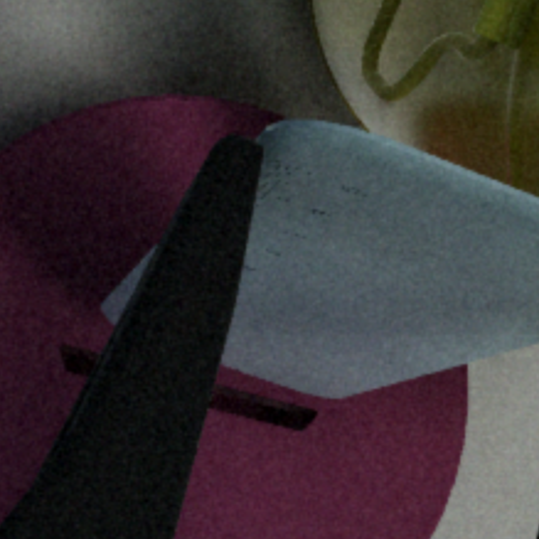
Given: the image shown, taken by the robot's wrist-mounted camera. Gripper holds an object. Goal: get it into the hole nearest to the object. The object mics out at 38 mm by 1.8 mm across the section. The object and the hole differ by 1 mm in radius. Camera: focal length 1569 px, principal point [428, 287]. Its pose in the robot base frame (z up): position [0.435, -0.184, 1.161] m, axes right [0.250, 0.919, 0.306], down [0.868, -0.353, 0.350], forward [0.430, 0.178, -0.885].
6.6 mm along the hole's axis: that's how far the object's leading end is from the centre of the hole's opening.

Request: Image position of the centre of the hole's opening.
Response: [189, 390]

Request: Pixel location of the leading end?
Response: [217, 359]

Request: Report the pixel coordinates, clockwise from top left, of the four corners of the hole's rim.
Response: [61, 342], [316, 410], [310, 434], [54, 368]

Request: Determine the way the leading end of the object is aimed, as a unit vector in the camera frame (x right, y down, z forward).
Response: [-0.32, 0.14, 0.94]

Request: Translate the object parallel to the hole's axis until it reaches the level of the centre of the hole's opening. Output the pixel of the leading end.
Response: [208, 360]

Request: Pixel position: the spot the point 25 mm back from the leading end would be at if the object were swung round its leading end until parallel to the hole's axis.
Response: [256, 353]

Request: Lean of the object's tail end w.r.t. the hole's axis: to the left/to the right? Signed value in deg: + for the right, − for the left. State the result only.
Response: -0.7

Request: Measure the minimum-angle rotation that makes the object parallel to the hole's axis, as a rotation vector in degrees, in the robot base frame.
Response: [1, 4, 0]

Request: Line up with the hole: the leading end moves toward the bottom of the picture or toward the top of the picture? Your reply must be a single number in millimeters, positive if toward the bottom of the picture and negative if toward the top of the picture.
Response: 4.5

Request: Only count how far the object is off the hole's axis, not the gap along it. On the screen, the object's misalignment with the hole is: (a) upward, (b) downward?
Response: (a) upward

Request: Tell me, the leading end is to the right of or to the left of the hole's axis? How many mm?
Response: right, 2.8 mm

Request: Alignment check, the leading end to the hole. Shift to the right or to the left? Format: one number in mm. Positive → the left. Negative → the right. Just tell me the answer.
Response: 2.8

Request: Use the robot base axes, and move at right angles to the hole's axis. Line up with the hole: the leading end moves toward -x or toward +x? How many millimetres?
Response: +x, 2.6 mm

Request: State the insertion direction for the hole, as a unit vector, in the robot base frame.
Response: [0.39, -0.16, -0.91]

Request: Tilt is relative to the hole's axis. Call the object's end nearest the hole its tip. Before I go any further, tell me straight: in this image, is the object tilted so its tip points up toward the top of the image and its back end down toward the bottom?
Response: No

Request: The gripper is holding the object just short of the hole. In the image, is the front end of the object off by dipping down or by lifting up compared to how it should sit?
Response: down

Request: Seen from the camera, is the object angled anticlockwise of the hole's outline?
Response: No

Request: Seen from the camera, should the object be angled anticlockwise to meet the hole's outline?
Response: Yes
